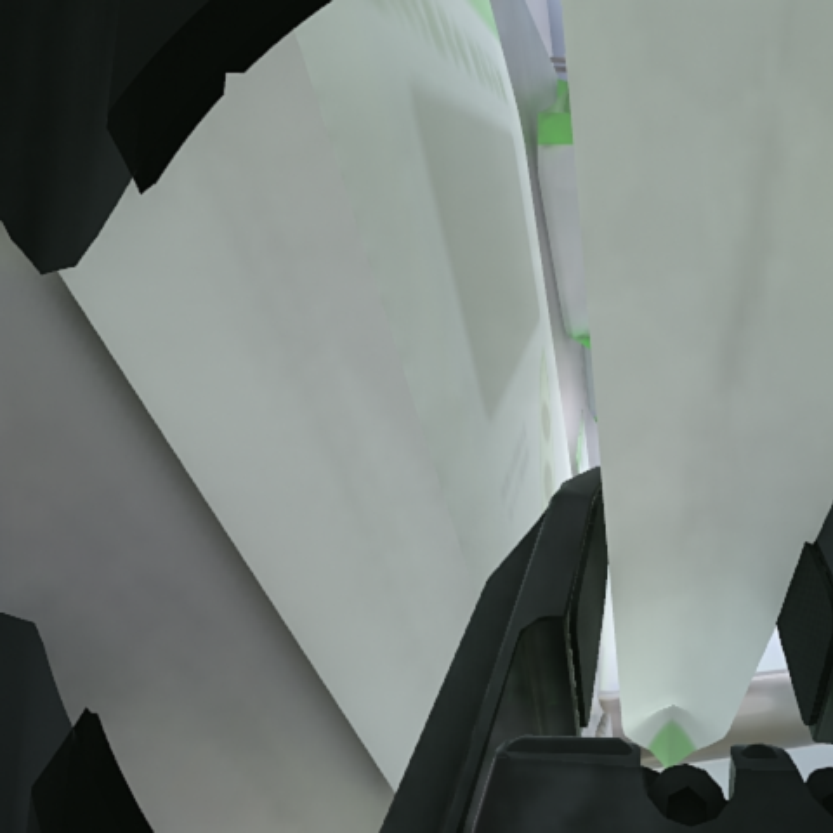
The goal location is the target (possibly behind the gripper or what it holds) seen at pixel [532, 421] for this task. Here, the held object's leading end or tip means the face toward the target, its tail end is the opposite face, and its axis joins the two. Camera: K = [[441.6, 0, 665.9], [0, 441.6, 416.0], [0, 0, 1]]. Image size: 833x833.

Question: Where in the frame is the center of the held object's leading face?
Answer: (632, 371)
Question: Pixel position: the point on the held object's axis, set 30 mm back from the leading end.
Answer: (735, 375)
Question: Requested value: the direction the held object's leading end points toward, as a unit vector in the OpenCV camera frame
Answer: [-1.00, -0.04, -0.02]
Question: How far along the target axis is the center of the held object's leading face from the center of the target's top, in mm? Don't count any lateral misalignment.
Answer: 31.8 mm
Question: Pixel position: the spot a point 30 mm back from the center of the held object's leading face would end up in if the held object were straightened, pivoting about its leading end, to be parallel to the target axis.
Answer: (733, 365)
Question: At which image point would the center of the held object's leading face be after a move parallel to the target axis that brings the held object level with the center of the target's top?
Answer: (520, 377)
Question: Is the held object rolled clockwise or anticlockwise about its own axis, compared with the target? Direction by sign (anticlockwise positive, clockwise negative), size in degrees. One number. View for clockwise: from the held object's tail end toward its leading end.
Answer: 13
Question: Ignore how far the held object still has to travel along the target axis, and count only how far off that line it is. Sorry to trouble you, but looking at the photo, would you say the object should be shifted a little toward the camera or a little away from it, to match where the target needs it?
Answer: away
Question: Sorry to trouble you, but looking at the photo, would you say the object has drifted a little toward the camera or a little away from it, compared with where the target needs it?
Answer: toward
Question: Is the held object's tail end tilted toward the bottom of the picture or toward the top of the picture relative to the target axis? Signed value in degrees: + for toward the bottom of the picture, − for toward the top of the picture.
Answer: 6
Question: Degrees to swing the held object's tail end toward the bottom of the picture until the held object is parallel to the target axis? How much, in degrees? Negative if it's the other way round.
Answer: -6
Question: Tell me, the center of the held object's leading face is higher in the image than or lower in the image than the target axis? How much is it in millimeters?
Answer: higher, 13.3 mm
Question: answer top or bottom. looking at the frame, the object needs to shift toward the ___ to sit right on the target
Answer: bottom
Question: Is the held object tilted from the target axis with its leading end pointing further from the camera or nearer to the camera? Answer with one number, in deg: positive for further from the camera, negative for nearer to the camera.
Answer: 5
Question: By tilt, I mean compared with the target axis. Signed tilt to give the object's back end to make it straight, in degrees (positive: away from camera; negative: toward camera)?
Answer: +5°
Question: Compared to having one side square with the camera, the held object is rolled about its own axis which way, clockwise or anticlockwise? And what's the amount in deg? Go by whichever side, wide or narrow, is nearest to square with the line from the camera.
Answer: anticlockwise, 35 degrees
